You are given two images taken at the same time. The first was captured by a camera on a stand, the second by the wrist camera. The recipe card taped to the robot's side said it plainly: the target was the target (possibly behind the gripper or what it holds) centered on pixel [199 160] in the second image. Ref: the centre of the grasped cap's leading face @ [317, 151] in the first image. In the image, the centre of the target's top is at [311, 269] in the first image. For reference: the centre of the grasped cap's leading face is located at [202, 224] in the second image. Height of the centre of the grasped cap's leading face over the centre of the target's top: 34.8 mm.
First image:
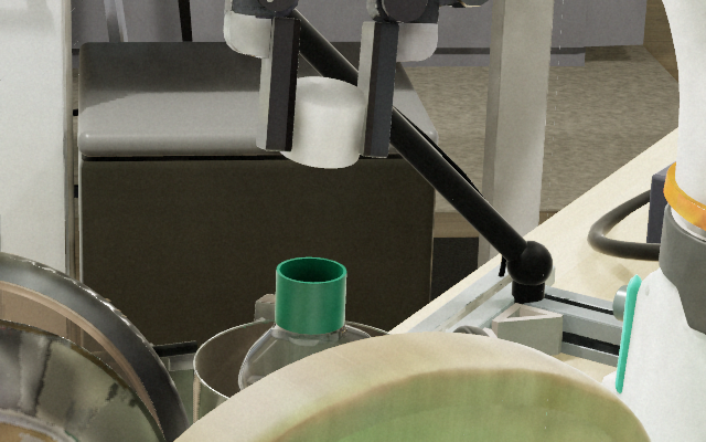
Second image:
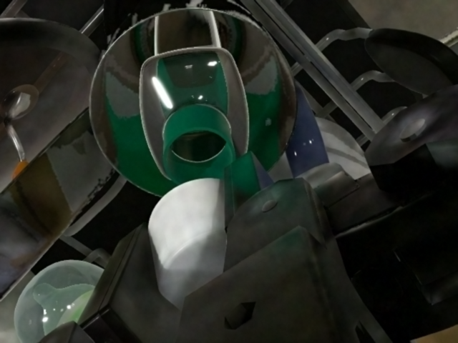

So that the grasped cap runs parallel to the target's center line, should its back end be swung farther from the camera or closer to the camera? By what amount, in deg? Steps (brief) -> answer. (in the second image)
If it were straight, the grasped cap would be seen about 36° from end-on
It's seen about 38° from end-on
Its back end leans 38 - 36 = 2° farther from the camera, so its leading end points closer to the camera
Answer: closer, 2°

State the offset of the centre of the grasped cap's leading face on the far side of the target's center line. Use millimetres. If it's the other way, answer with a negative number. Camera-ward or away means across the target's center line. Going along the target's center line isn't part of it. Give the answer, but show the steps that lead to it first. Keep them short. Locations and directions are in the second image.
The second image: leading end at [202, 224], target at [199, 160]
The first image: leading end at [317, 151], target at [311, 269]
Let g be the gap along the axis, d the offset away from the second image's camera, and s the offset to the right in the second image
s ≈ -0.4 mm
In the second image it looks 13.8 mm out along the axis: 0.48 g + 0.88 d = 13.8
In the first image it looks 33.4 mm out along the axis: 0.93 g - 0.34 d - 0.15 s = 33.4
Solving: g = 34.7 mm, d = -3.2 mm
Answer: -3.2

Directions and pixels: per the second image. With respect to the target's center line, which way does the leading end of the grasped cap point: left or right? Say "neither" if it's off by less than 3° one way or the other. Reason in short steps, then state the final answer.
Leading end at [202, 224]
10 mm back along its center line: [212, 253]
If it were straight, that would be at [204, 253]
The difference has a component of 7.3 px right
At about 5.04 px/mm, that's 7.3 / 5.04 = 1.4 mm
Its back end leans asin(1.4 / 10) = 8° that way, so its leading end points left
Answer: left

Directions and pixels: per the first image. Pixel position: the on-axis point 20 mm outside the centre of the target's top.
[313, 204]

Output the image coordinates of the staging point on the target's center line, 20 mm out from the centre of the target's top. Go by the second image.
[202, 199]

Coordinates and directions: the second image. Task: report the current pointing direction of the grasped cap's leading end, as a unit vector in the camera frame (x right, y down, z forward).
[-0.23, -0.50, 0.84]

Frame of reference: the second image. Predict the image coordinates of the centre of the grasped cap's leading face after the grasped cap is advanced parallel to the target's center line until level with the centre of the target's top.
[197, 150]

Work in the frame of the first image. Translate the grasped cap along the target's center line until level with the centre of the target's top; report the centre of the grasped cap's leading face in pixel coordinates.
[314, 266]

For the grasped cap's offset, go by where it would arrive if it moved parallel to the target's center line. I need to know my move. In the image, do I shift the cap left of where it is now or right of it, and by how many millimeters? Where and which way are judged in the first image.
Left of it, 0.9 mm

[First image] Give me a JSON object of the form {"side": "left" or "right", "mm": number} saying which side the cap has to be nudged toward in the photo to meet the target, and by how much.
{"side": "left", "mm": 0.9}
